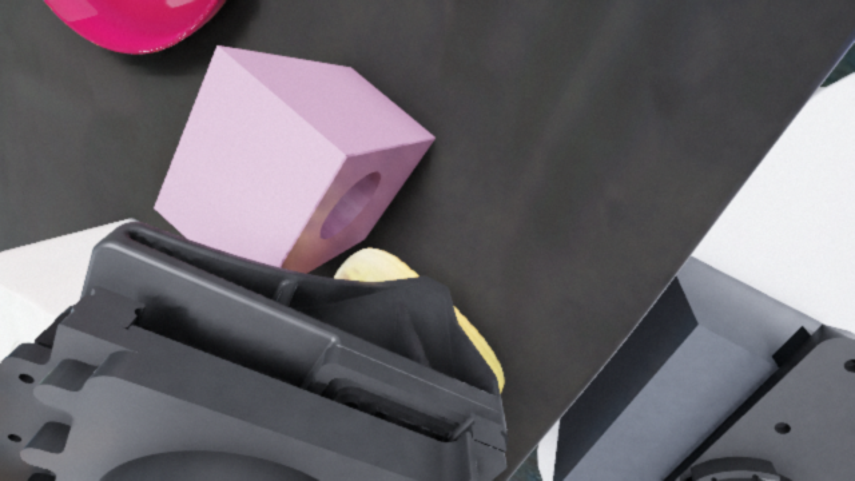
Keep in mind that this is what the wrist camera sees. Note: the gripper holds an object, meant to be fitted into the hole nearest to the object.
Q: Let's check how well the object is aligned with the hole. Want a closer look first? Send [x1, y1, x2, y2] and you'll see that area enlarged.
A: [190, 130, 470, 410]
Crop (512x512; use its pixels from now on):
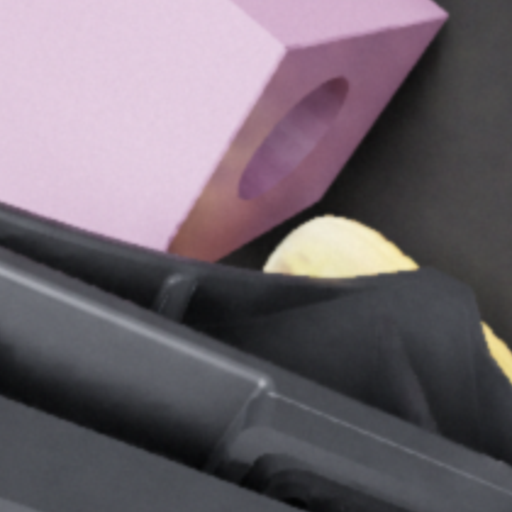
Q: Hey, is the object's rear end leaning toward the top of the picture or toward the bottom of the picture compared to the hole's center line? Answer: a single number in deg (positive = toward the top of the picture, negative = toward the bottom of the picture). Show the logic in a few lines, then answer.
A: Leading end at (280, 246)
10 mm back along its center line: (312, 273)
If it were straight, that would be at (312, 274)
The difference has a component of 1.2 px toward the top of the picture
At about 4.32 px/mm, that's 1.2 / 4.32 = 0.3 mm
Its rear end leans asin(0.3 / 10) = 2° that way, so its leading end points toward the bottom of the picture
Answer: 2
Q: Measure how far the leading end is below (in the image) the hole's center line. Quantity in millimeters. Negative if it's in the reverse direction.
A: 21.1
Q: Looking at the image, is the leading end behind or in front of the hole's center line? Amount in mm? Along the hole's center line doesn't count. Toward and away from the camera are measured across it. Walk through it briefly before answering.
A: Leading end at (280, 246), hole at (295, 139)
Gap along the axis ≈ 13.3 mm
Pushed straight in, it lands at (239, 210)
Its miss has a component of 6.1 px away from the viewer
Scale that way ≈ 1.13 px/mm
Offset = 6.1 / 1.13 = 5.4 mm
Answer: behind, 5.4 mm
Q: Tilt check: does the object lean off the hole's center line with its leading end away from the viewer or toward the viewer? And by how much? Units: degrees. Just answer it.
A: away, 1°
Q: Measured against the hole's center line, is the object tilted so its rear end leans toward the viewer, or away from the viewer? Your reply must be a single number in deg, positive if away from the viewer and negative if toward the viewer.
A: -1
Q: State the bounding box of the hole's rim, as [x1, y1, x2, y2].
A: [237, 76, 348, 200]
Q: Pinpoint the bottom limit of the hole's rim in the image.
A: (240, 199)
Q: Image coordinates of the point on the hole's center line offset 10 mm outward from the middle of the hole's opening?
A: (327, 167)
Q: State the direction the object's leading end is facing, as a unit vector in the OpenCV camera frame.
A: [-0.77, -0.63, 0.09]
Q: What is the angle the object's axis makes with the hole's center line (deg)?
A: 2°
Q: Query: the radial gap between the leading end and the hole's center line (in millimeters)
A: 21.7 mm
